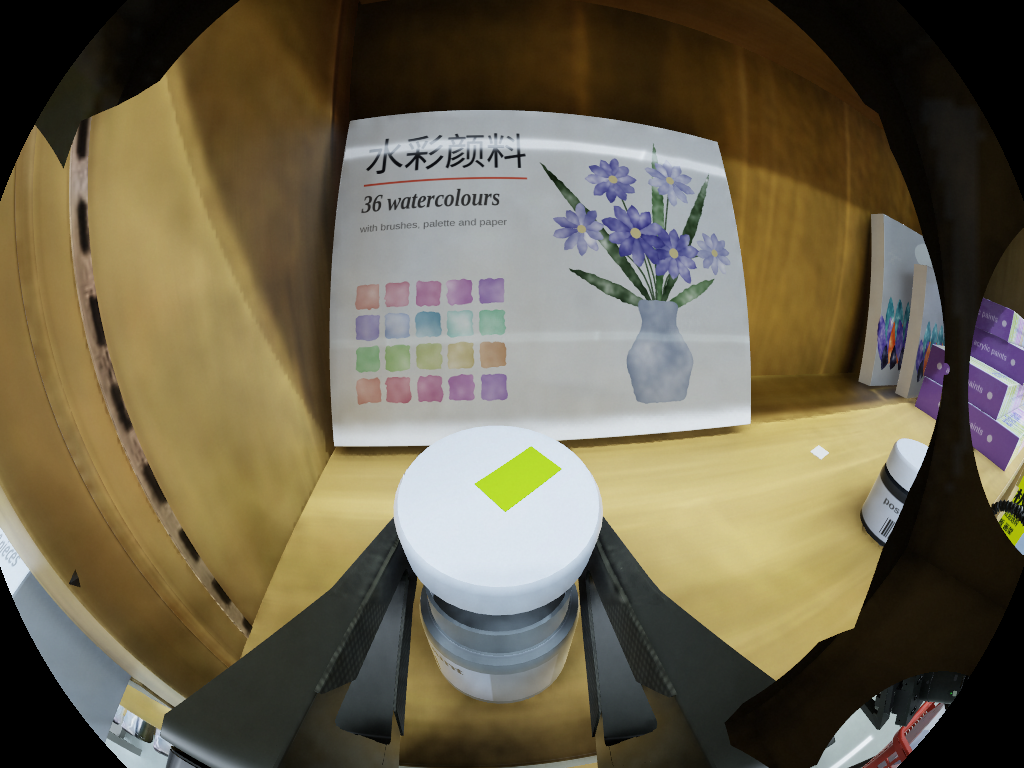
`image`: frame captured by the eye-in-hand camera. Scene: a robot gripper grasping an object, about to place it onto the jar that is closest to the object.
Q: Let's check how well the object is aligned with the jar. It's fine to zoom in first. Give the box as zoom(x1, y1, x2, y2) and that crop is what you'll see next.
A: zoom(390, 450, 650, 710)
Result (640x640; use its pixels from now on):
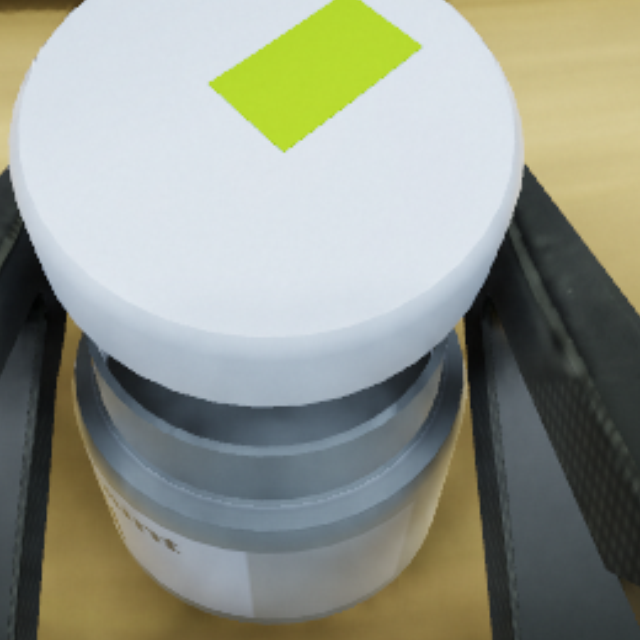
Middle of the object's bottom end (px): [266, 190]
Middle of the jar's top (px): [266, 298]
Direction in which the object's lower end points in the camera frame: [-0.03, 0.81, 0.59]
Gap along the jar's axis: 17.0 mm
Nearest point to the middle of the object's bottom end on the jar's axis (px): [263, 195]
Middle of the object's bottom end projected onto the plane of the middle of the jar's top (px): [268, 293]
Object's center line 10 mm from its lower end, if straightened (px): [264, 116]
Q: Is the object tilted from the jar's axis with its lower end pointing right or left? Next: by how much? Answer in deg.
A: Left, 1 deg
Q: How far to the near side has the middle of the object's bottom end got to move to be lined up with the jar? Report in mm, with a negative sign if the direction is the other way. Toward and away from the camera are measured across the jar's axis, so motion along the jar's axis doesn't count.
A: +0.7
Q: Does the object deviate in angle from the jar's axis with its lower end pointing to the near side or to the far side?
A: Far side
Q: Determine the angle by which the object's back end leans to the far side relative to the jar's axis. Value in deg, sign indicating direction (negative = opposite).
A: -12
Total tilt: 12 deg
